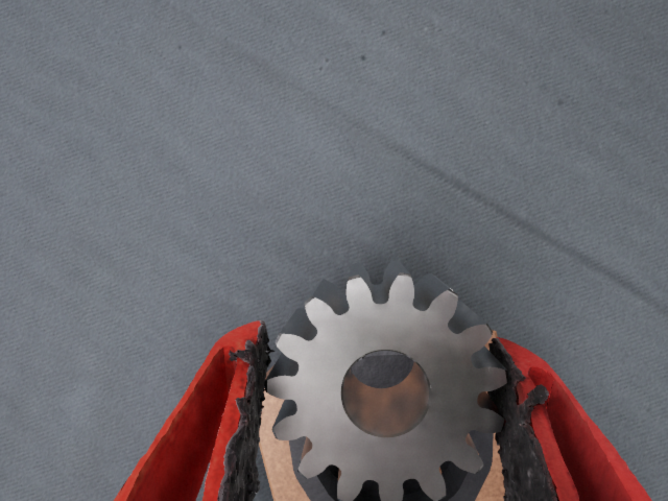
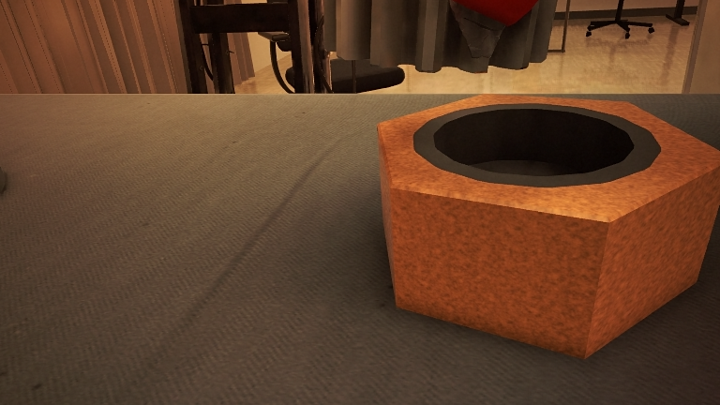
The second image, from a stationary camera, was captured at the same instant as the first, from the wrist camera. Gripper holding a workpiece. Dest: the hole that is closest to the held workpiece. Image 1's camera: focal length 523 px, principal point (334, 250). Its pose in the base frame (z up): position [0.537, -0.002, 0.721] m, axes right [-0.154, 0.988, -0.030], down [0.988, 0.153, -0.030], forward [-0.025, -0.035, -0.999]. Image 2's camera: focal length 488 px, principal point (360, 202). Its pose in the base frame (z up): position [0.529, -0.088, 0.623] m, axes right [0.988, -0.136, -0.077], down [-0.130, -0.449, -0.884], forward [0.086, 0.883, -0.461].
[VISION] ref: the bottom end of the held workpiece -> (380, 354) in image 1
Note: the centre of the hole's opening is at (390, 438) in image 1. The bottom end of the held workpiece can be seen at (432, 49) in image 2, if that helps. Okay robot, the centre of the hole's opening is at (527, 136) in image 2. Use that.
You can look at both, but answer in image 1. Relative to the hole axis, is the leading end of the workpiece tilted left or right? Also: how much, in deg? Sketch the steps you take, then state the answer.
Leading end at (380, 354)
20 mm back along its center line: (384, 383)
If it were straight, that would be at (387, 373)
The difference has a component of 2.7 px left
At about 5.45 px/mm, that's 2.7 / 5.45 = 0.5 mm
Its tail end leans asin(0.5 / 20) = 1° that way, so its leading end points right
=> right, 1°
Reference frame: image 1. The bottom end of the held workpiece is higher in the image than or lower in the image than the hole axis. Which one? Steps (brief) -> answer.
Leading end at (380, 354), hole at (390, 438)
Gap along the axis ≈ 24.0 mm
Pushed straight in, it lands at (375, 339)
Its miss has a component of 98.4 px up in the image
Scale that way ≈ 3.77 px/mm
Offset = 98.4 / 3.77 = 26.1 mm
=> higher
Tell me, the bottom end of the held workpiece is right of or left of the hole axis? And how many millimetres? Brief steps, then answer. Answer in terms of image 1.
Leading end at (380, 354), hole at (390, 438)
Gap along the axis ≈ 24.0 mm
Pushed straight in, it lands at (375, 339)
Its miss has a component of 15.0 px left
Scale that way ≈ 3.75 px/mm
Offset = 15.0 / 3.75 = 4.0 mm
=> left, 4.0 mm
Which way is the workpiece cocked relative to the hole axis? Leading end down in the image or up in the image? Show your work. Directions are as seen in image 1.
Leading end at (380, 354)
20 mm back along its center line: (384, 383)
If it were straight, that would be at (387, 373)
The difference has a component of 10.3 px down in the image
At about 5.47 px/mm, that's 10.3 / 5.47 = 1.9 mm
Its tail end leans asin(1.9 / 20) = 5° that way, so its leading end points up in the image
=> up
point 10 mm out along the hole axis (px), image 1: (393, 451)
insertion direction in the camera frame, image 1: [0.03, 0.03, 1.00]
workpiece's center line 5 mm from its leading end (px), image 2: (435, 22)
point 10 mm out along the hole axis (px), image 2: (531, 95)
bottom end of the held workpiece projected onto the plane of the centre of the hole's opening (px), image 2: (433, 162)
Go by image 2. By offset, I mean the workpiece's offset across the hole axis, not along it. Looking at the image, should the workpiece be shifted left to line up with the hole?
No
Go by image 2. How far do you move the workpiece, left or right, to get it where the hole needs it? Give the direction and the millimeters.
20.6 mm right
